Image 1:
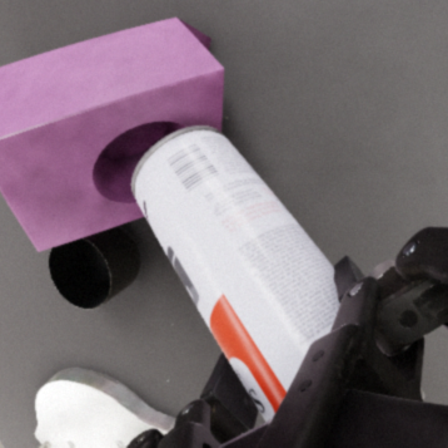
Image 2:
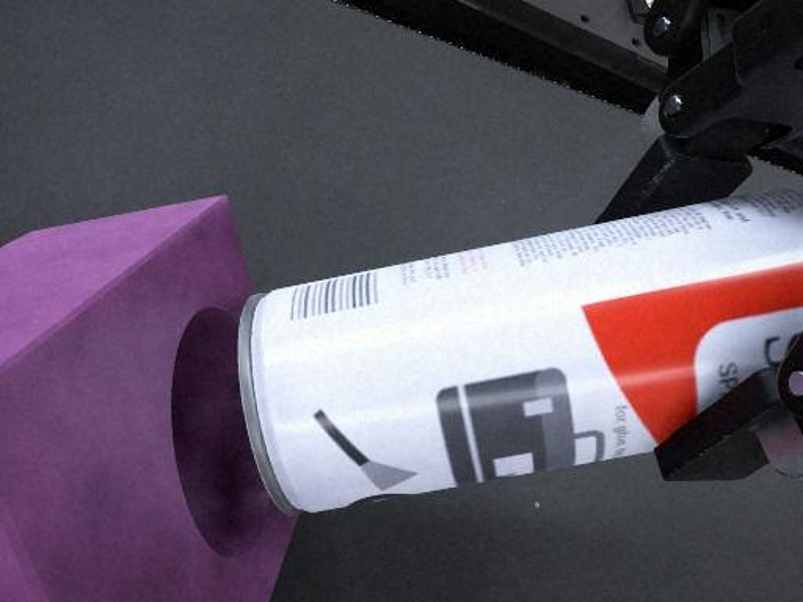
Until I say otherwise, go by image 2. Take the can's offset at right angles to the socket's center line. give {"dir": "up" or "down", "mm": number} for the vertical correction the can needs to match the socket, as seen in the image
{"dir": "down", "mm": 4}

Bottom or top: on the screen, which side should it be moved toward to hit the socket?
bottom

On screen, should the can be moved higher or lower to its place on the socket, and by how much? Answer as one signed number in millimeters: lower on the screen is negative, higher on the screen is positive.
-4 mm

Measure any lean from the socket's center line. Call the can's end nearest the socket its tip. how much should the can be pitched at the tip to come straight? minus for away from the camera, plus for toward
-3.8°

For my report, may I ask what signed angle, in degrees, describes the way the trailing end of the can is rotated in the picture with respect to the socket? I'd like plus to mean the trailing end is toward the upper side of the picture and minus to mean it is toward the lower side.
+2.5°

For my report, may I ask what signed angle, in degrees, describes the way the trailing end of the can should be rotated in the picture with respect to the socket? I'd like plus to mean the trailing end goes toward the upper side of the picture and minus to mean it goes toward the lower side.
-2.5°

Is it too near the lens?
No
